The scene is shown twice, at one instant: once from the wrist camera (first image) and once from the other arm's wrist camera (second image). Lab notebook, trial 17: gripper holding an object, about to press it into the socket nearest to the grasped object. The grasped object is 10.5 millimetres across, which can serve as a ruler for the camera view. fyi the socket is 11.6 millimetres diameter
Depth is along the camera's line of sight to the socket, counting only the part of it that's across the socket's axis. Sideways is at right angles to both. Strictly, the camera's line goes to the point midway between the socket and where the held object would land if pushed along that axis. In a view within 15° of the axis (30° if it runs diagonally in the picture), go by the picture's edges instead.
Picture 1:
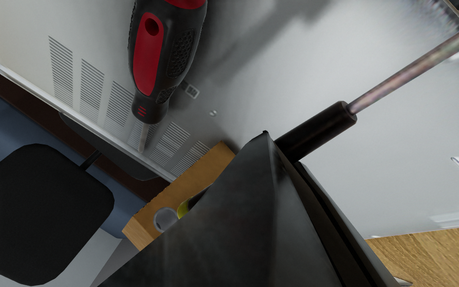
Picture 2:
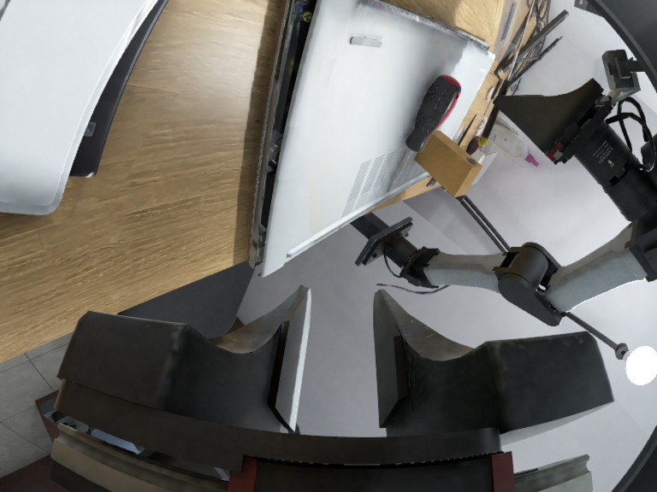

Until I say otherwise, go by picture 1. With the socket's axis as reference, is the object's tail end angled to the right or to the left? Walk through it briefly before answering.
Leading end at (185, 213)
50 mm back along its center line: (252, 171)
If it were straight, that would be at (236, 179)
The difference has a component of 17.4 px to the right
At about 2.67 px/mm, that's 17.4 / 2.67 = 6.5 mm
Its tail end leans asin(6.5 / 50) = 7° that way, so its leading end points to the left
Answer: right

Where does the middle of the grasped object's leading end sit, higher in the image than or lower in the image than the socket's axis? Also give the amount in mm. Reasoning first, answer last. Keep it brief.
Leading end at (185, 213), socket at (166, 219)
Gap along the axis ≈ 23.6 mm
Pushed straight in, it lands at (171, 223)
Its miss has a component of 2.7 px toward the bottom of the picture
Scale that way ≈ 1.87 px/mm
Offset = 2.7 / 1.87 = 1.4 mm
Answer: 1.4 mm lower

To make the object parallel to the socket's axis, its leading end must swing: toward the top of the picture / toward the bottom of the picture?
up
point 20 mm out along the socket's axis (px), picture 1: (177, 211)
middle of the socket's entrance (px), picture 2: (471, 161)
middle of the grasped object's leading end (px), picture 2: (481, 145)
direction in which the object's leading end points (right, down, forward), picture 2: [-0.21, 0.76, 0.62]
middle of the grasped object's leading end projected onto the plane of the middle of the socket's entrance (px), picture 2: (472, 160)

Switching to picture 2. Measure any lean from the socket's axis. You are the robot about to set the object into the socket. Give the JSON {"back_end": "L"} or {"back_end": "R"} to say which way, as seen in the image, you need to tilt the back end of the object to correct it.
{"back_end": "R"}
